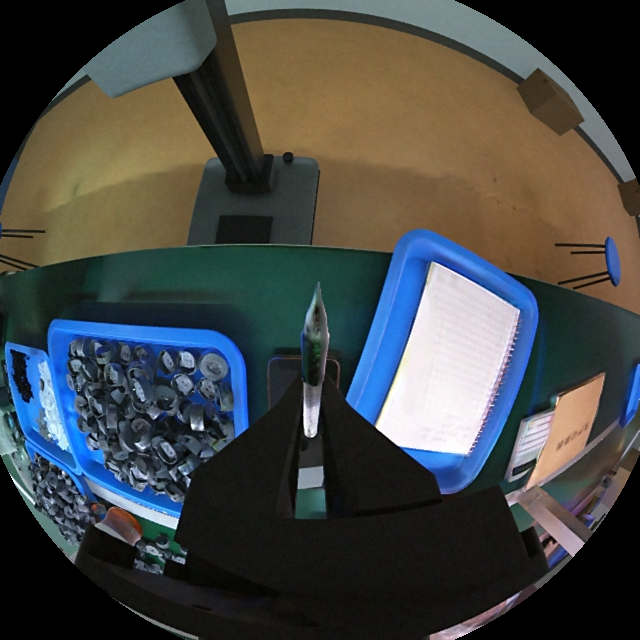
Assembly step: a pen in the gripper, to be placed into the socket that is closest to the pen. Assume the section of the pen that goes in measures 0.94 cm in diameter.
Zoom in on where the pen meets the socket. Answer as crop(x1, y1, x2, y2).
crop(250, 390, 350, 490)
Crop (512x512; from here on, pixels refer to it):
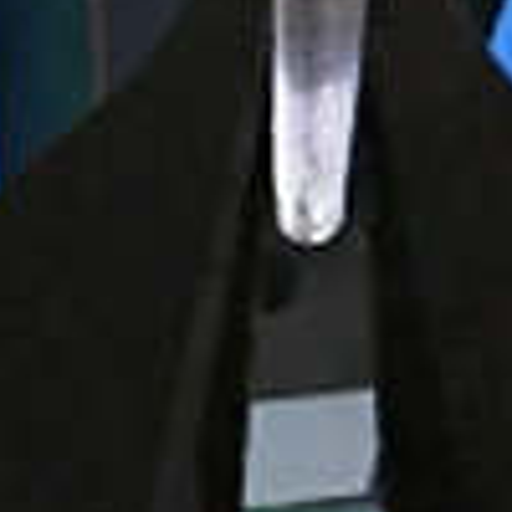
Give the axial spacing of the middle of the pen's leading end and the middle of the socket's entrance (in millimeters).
11.2
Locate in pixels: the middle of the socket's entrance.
[264, 281]
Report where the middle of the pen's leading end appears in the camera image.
[308, 215]
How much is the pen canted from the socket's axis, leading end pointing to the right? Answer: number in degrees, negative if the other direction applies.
0
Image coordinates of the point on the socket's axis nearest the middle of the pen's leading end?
[263, 248]
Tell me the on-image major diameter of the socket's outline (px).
76
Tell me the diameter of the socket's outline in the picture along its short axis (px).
65
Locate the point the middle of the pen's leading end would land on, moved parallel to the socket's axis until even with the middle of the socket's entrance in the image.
[307, 250]
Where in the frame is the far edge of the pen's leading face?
[309, 186]
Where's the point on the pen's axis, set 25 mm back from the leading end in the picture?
[312, 158]
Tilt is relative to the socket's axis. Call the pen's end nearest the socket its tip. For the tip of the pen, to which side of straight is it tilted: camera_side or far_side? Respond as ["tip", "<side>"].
["tip", "far_side"]
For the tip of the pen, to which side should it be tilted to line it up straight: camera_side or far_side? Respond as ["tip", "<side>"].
["tip", "camera_side"]
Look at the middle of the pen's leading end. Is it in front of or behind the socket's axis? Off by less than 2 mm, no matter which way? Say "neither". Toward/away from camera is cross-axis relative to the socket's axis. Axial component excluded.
behind
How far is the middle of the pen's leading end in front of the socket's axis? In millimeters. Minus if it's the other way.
-5.7
